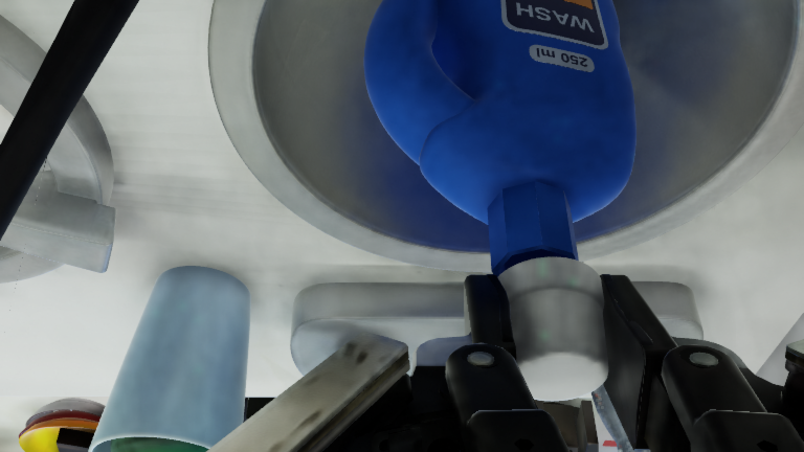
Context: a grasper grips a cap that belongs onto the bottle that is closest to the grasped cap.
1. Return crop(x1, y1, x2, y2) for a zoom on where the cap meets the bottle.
crop(410, 190, 650, 430)
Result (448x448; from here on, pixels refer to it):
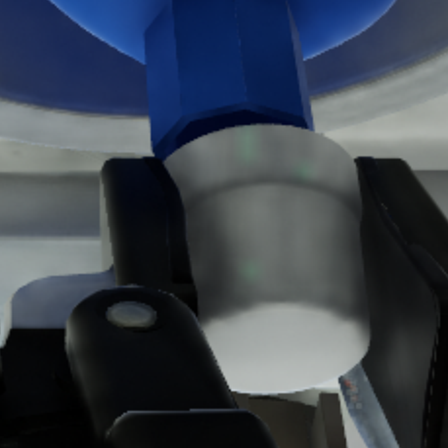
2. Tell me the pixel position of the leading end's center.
x=253, y=186
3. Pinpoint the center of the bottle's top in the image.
x=234, y=151
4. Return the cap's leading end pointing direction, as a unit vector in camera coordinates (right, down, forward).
[0.02, -0.76, 0.65]
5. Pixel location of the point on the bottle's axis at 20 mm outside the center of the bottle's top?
x=252, y=296
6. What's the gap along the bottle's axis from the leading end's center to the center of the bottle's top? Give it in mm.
2.7 mm
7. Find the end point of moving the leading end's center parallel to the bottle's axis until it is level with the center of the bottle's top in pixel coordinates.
x=250, y=168
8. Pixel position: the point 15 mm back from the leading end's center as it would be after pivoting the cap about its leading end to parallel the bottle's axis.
x=267, y=294
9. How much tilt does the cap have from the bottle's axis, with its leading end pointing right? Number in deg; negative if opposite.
0
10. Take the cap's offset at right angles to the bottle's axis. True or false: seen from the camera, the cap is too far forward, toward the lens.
False
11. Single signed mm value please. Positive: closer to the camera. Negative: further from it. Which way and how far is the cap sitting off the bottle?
-3.9
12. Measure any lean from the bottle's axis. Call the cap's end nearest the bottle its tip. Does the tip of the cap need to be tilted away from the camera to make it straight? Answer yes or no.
no
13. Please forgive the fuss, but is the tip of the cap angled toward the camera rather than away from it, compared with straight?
No
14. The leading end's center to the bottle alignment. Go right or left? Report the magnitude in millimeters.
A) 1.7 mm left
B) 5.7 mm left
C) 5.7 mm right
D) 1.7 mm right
A
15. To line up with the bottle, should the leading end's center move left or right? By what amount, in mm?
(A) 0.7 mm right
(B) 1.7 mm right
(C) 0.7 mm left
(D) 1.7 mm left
D
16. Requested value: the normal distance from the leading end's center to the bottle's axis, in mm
4.3 mm
